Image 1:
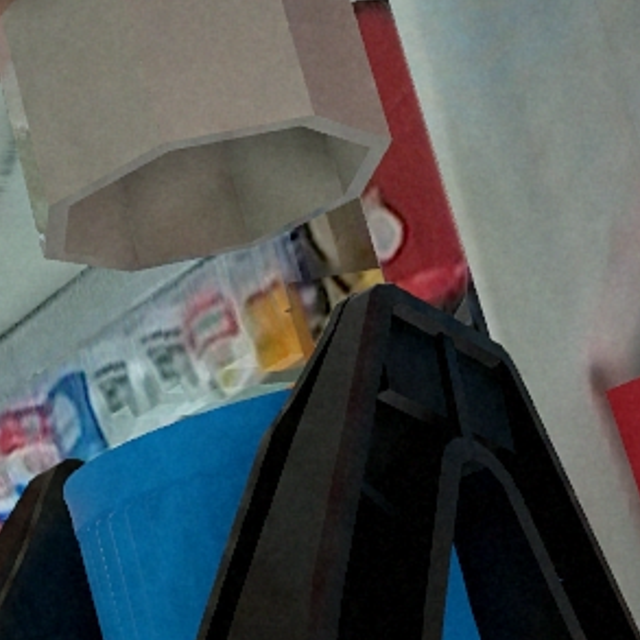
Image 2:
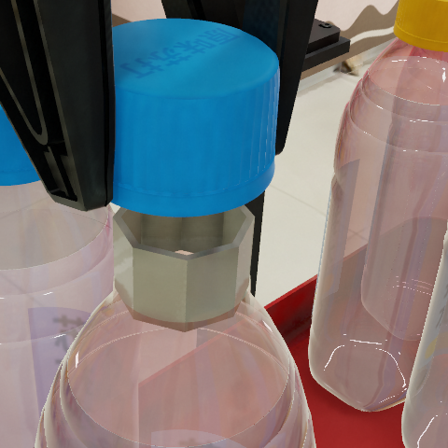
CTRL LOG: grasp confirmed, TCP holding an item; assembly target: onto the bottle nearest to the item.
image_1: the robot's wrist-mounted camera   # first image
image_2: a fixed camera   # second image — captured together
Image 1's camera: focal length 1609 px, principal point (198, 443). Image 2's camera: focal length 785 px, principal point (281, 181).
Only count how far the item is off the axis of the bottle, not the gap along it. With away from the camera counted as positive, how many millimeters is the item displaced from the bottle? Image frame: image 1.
7.7 mm

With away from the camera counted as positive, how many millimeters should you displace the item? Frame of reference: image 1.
-7.7 mm
